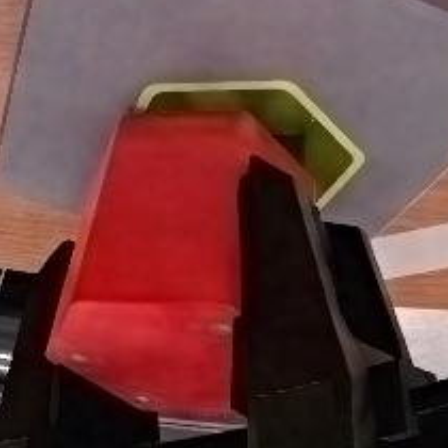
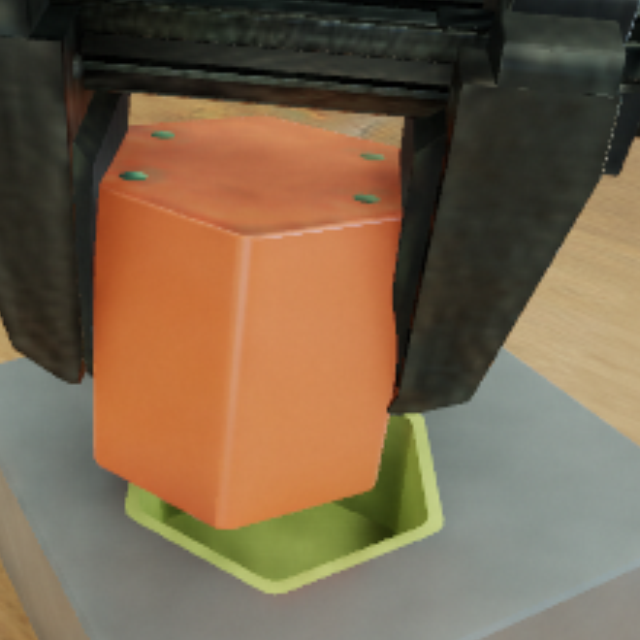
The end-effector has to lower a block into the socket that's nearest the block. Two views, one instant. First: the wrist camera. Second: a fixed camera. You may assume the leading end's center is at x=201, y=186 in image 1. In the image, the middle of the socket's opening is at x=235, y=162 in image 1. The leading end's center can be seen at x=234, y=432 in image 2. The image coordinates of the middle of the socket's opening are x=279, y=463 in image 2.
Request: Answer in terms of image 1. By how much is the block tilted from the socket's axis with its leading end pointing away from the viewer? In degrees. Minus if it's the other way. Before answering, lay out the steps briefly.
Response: If it were straight, the block would be seen about 55° from end-on
It's seen about 49° from end-on
Its back end leans 55 - 49 = 6° toward the viewer, so its leading end points away from the viewer
=> 6
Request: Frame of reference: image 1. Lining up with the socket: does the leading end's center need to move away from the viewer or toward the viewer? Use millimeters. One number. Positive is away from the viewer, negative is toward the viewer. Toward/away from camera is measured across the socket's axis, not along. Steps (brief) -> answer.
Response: Image 1: leading end at x=201, y=186, socket at x=235, y=162
Image 2: leading end at x=234, y=432, socket at x=279, y=463
Let g be the gap along the axis, d the offset away from image 1's camera, and s the offset to the right in image 1
s ≈ -6.0 mm
In image 1 it looks 5.1 mm out along the axis: 0.8 g + 0.6 d + 0.02 s = 5.1
In image 2 it looks 4.2 mm out along the axis: 0.77 g - 0.48 d - 0.43 s = 4.2
Solving: g = 4.1 mm, d = 3.2 mm
=> -3.2
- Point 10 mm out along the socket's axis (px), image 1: x=231, y=205
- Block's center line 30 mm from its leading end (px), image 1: x=181, y=320
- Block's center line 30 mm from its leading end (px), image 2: x=251, y=236
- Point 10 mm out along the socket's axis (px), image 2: x=281, y=408
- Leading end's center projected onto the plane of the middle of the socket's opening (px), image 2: x=234, y=455
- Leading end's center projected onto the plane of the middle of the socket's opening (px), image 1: x=203, y=169
